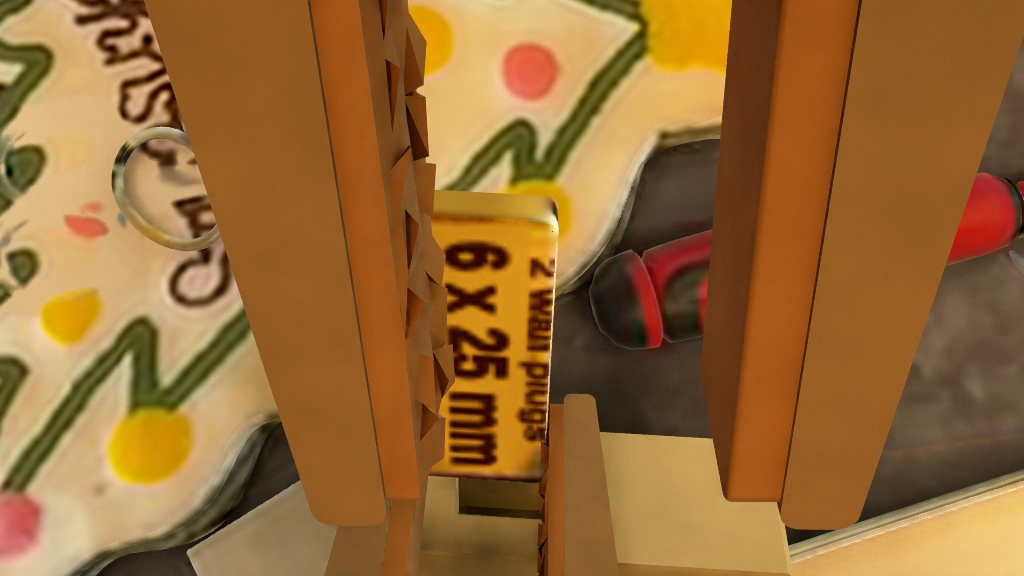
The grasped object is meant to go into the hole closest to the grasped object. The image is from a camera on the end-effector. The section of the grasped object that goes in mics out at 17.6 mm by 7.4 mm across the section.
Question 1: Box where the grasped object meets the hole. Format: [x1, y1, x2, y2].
[180, 46, 710, 576]
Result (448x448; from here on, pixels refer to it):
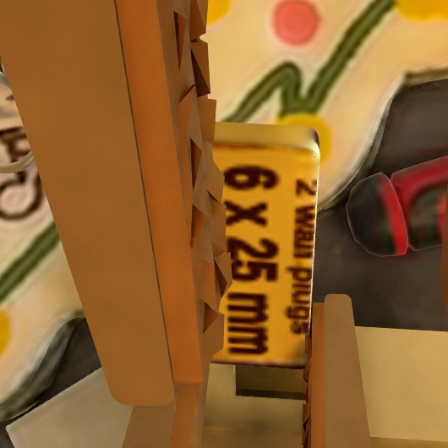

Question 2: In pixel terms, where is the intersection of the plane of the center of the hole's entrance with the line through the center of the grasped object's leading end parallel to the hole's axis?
(256, 386)

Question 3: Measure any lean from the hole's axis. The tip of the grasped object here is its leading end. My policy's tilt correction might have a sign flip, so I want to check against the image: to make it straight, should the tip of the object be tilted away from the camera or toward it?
The tip should be tilted away from the camera.

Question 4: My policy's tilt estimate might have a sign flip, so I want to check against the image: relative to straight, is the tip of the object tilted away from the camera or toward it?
The tip is tilted toward the camera.

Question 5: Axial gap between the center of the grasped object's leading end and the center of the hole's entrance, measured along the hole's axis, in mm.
9.6 mm

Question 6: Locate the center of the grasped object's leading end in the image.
(256, 354)

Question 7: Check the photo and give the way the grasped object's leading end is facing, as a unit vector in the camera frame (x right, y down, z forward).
[-0.04, 0.85, 0.52]

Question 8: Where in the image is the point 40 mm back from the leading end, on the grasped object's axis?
(262, 144)

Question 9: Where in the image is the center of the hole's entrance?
(285, 377)

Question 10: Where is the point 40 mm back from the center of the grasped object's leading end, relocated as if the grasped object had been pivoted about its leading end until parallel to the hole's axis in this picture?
(255, 179)

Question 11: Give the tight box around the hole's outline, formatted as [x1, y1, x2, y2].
[229, 354, 338, 402]

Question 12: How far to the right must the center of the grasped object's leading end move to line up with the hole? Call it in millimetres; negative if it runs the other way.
5.1

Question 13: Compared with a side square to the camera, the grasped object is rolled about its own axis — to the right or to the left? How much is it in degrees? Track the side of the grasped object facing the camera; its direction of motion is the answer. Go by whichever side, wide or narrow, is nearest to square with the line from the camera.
Left, 3 deg

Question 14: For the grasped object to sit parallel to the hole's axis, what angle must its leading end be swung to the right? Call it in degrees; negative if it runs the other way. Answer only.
1

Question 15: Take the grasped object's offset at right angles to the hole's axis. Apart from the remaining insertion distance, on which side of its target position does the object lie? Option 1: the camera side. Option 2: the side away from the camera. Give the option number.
1

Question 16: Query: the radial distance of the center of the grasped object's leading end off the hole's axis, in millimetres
5.4 mm
